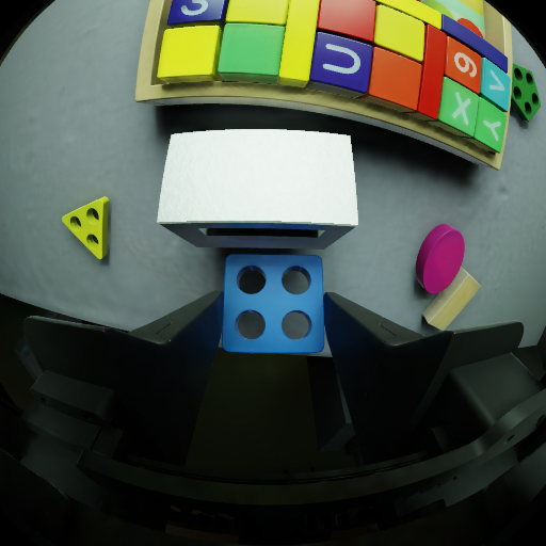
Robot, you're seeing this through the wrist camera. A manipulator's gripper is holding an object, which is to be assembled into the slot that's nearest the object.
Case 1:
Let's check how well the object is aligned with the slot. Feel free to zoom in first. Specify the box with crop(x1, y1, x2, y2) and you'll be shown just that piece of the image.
crop(130, 140, 390, 400)
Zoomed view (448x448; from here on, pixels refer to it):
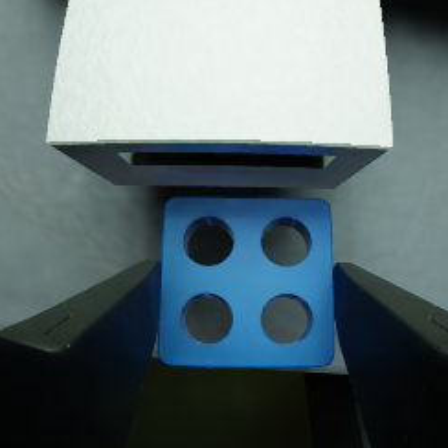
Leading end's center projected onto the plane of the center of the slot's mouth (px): x=248, y=174
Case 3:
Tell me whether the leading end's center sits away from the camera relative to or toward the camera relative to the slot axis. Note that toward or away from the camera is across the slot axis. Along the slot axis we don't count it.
Away
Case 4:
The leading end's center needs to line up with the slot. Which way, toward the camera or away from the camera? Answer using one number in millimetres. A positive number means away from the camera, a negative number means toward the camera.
-17
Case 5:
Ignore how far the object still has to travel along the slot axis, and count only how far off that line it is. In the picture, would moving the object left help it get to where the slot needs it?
Yes
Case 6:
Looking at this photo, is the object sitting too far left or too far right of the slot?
It's sitting too far right.
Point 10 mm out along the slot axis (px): x=225, y=201
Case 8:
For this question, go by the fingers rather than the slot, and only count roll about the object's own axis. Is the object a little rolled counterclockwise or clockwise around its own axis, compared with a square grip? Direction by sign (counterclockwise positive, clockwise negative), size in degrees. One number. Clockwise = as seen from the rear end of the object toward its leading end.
0
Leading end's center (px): x=247, y=201
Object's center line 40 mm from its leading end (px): x=246, y=350
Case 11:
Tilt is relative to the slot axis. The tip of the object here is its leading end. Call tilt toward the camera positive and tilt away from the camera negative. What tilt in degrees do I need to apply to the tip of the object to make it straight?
+10°
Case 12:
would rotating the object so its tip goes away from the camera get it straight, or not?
no
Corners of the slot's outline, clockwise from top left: x=116, y=152, x=336, y=156, x=324, y=168, x=130, y=165
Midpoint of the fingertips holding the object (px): x=241, y=281
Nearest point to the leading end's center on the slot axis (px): x=225, y=191
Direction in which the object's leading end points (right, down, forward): [0.01, -0.97, 0.24]
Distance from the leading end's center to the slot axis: 18 mm
